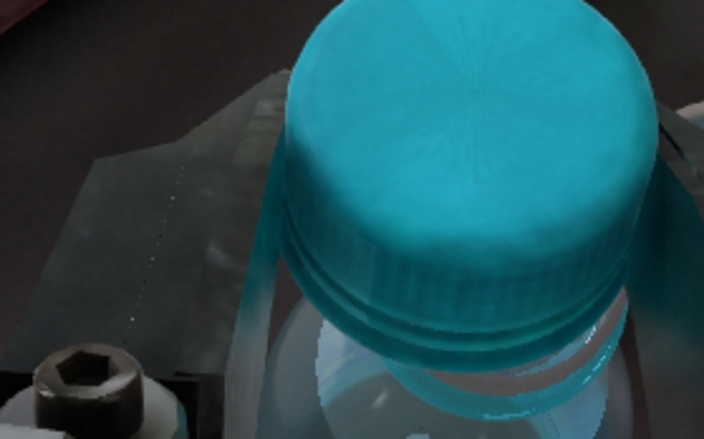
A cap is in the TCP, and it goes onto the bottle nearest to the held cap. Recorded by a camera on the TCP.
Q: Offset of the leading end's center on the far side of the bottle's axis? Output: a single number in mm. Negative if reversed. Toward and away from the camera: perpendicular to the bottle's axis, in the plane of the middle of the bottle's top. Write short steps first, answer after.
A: Leading end at (455, 210), bottle at (507, 243)
Gap along the axis ≈ 13.6 mm
Pushed straight on, it lands at (445, 252)
Its miss has a component of 26.2 px towards the camera
Scale that way ≈ 9.76 px/mm
Offset = 26.2 / 9.76 = 2.7 mm
Final answer: -2.7
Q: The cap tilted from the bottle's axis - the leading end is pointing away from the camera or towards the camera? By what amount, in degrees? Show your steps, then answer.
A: If it were straight, the cap would be seen about 18° from end-on
It's seen about 32° from end-on
Its back end leans 32 - 18 = 14° away from the camera, so its leading end points towards the camera
Final answer: 14° towards
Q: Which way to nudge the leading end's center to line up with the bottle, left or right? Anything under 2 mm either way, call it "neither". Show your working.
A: Leading end at (455, 210), bottle at (507, 243)
Gap along the axis ≈ 13.6 mm
Pushed straight on, it lands at (445, 252)
Its miss has a component of 56.3 px left
Scale that way ≈ 10.23 px/mm
Offset = 56.3 / 10.23 = 5.5 mm
Final answer: right
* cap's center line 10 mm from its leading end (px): (466, 147)
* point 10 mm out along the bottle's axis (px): (518, 212)
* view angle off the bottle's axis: 17°
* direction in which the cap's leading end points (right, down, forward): [-0.04, 0.57, 0.82]
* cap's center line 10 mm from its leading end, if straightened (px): (463, 173)
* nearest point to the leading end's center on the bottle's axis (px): (522, 200)
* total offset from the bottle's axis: 6.1 mm
